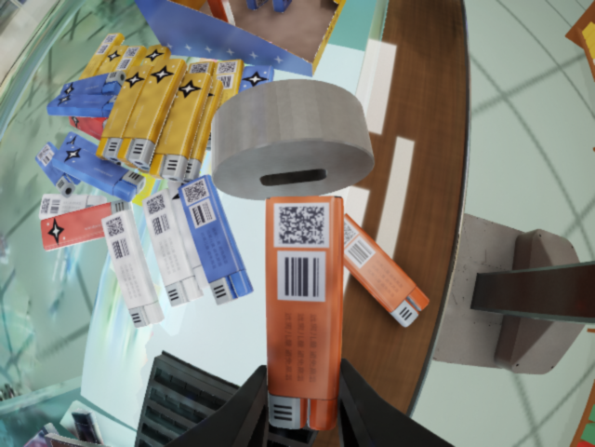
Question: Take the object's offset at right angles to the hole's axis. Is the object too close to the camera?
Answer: Yes.

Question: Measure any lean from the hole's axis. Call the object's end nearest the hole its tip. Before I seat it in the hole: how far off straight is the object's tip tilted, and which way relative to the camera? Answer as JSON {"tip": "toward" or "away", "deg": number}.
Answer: {"tip": "toward", "deg": 10}

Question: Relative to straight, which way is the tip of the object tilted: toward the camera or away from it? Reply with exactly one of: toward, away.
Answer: toward

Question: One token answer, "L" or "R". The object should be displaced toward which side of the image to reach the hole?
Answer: L

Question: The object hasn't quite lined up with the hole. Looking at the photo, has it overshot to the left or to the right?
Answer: It has overshot to the right.

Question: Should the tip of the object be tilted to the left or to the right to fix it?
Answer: The tip should be tilted to the left.

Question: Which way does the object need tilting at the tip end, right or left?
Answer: Left

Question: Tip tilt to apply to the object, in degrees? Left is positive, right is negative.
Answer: +7°
